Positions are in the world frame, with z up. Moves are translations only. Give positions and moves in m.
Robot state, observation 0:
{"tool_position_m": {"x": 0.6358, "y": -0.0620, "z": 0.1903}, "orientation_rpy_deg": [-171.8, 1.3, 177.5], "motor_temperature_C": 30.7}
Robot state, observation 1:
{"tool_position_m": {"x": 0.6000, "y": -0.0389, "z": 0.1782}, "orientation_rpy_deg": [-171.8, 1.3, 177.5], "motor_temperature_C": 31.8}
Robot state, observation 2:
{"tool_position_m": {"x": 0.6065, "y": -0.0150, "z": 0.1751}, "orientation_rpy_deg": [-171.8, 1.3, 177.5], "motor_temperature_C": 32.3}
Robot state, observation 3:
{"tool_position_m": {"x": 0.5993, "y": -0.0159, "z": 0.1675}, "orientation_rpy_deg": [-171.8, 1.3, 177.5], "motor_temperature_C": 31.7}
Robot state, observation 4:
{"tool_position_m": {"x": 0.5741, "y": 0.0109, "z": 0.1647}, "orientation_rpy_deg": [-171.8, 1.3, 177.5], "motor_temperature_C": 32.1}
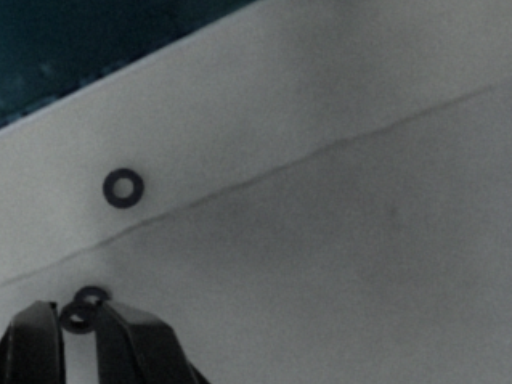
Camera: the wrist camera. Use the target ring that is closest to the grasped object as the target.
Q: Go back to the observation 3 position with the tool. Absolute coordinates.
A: {"x": 0.5993, "y": -0.0159, "z": 0.1675}
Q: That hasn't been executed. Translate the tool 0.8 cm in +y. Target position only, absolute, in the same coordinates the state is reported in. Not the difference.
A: {"x": 0.5741, "y": 0.0189, "z": 0.1647}
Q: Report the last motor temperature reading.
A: 32.1 C
